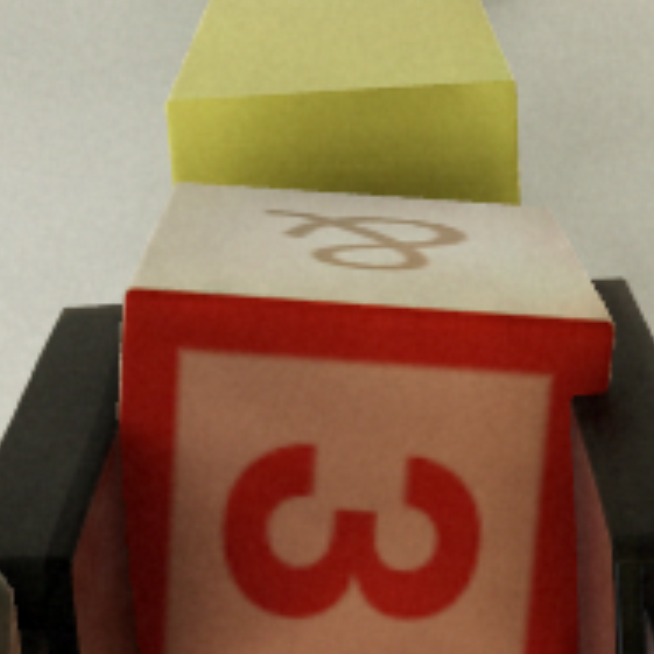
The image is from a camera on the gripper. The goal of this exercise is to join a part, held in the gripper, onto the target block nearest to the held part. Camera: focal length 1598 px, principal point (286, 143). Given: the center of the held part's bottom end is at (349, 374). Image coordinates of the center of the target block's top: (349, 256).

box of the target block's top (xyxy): [161, 77, 529, 423]
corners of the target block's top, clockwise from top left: (161, 99), (519, 77), (529, 406), (192, 423)
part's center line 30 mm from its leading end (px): (352, 535)
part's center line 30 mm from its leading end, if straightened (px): (351, 573)
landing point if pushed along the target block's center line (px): (349, 343)
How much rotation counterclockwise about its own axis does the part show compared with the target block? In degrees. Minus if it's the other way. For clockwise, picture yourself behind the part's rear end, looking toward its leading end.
-7
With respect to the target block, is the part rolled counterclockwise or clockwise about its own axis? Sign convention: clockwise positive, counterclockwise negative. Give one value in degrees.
7
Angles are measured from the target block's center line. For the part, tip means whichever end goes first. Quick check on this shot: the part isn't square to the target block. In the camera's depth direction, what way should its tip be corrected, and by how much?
Toward the camera, 5°
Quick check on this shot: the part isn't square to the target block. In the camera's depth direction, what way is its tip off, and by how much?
Away from the camera, 5°
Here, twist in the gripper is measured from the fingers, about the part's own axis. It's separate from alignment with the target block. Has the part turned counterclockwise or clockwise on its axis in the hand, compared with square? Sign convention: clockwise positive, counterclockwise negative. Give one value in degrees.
8
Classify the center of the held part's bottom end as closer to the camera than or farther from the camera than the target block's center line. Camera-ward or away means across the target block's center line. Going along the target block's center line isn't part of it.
farther
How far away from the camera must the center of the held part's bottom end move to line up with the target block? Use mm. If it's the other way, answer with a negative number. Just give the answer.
-7.8
